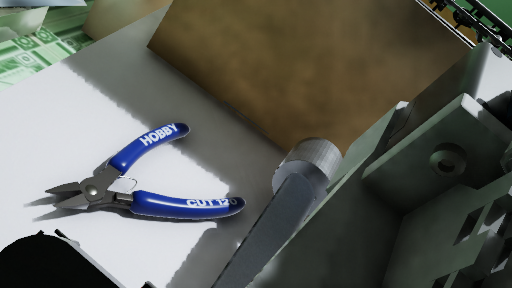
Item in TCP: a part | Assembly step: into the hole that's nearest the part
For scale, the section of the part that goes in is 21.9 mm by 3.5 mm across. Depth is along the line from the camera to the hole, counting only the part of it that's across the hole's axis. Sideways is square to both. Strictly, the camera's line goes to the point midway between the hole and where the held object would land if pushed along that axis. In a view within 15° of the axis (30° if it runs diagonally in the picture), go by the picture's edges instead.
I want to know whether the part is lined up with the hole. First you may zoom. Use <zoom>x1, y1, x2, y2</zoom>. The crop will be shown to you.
<zoom>240, 130, 370, 260</zoom>
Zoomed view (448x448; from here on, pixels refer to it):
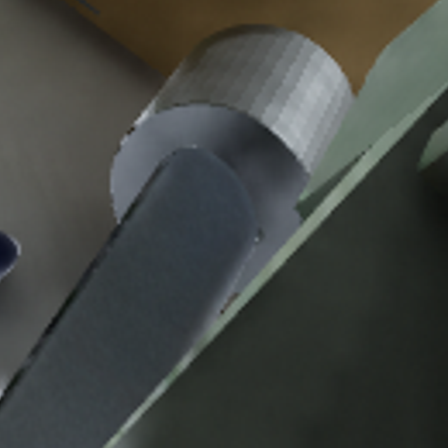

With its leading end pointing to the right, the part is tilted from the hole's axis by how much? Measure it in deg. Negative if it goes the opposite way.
1

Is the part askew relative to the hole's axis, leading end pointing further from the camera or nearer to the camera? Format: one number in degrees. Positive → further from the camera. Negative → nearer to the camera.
-7

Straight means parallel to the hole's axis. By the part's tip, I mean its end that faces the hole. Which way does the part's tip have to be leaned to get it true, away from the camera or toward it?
Away

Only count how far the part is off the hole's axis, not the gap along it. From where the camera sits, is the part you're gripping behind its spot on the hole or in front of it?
In front

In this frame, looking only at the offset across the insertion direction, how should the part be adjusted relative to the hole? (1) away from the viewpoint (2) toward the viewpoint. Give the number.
1

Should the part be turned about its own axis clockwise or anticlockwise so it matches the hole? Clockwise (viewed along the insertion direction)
anticlockwise

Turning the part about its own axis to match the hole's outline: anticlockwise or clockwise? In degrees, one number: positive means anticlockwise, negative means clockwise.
10
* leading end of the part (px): [226, 173]
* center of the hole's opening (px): [210, 201]
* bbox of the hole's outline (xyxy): [154, 150, 267, 251]
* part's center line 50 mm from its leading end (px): [123, 343]
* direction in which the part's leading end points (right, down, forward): [0.40, -0.45, 0.80]
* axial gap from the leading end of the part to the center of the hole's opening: 3.6 mm
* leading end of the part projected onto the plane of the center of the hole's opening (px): [231, 165]
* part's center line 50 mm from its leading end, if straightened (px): [143, 316]
